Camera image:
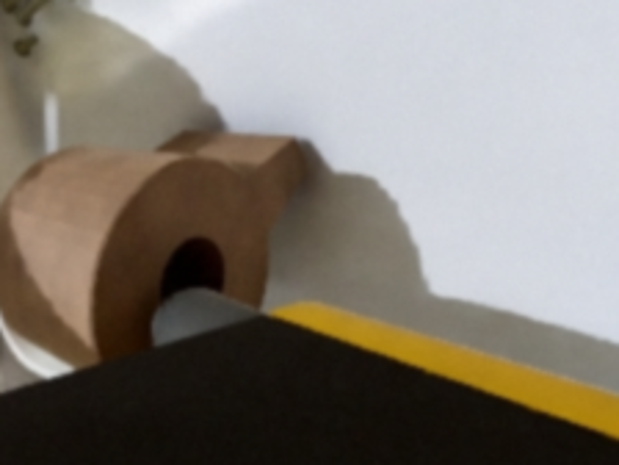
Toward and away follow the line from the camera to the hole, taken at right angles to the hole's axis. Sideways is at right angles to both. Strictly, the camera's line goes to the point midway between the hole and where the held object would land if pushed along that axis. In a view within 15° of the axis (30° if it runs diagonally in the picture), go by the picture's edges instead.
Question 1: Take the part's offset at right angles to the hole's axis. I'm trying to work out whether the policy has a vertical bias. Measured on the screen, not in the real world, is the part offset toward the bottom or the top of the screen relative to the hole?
Bottom
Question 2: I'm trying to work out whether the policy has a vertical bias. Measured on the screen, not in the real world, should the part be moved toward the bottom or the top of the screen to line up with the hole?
Top
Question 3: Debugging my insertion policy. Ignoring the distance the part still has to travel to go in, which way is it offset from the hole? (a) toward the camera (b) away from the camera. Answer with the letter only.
a
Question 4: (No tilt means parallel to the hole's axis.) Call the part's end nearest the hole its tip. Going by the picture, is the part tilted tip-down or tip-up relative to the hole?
tip-up
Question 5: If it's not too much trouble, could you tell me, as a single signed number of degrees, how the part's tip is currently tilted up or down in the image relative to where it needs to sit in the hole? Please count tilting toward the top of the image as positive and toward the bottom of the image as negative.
+7°
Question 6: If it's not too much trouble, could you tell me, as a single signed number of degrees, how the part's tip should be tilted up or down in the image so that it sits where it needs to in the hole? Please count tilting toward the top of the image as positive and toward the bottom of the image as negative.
-7°
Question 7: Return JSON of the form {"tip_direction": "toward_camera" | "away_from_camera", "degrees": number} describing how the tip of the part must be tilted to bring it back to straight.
{"tip_direction": "toward_camera", "degrees": 12}
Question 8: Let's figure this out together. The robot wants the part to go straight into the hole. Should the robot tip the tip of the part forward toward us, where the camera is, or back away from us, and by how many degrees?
Forward toward us, 12 degrees.
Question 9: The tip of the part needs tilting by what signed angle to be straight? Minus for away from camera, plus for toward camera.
+12°
